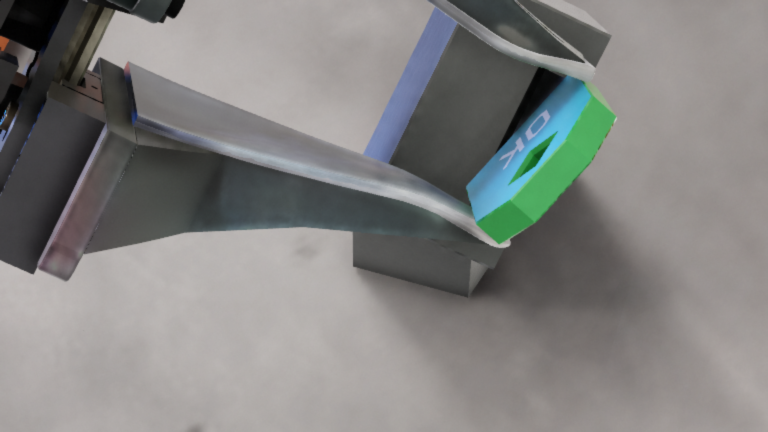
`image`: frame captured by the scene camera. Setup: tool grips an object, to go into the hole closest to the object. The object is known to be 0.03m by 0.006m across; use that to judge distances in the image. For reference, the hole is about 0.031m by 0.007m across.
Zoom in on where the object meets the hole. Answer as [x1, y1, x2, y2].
[290, 0, 690, 400]
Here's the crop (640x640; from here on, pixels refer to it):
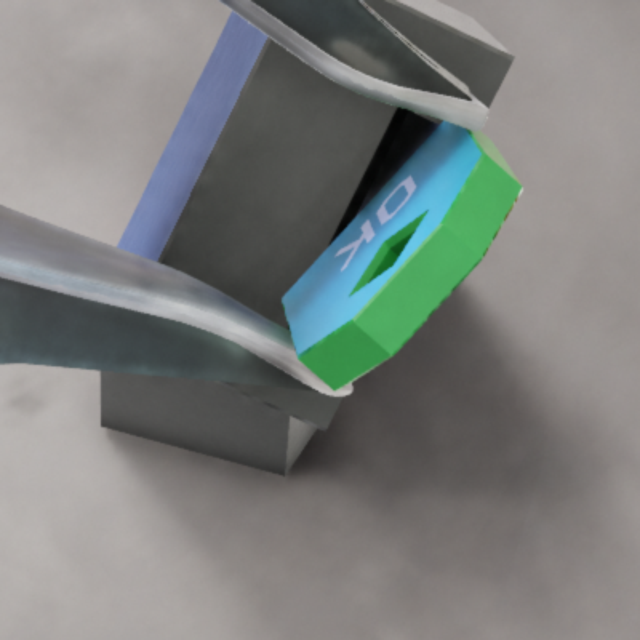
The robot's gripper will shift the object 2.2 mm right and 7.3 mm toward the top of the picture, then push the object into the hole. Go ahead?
Not yet. That move goes the wrong way. Tilt the object's back end 4 deg right, pivoting on its leading end. Roll it 16 deg counterclockwise, as seen from its back end. Move the object 2.2 mm right and 7.3 mm toward the bottom of the picture. Then slide it straight in.
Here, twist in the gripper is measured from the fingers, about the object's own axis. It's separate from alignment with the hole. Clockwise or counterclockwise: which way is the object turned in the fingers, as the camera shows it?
clockwise
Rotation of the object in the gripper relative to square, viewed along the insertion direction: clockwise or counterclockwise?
Clockwise
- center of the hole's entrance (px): (367, 230)
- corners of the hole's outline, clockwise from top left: (398, 105), (449, 129), (336, 352), (286, 329)
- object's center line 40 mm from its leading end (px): (417, 290)
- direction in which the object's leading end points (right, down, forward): [-0.02, -0.21, 0.98]
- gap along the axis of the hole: 28.2 mm
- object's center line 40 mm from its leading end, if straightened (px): (444, 301)
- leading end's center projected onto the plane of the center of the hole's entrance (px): (350, 172)
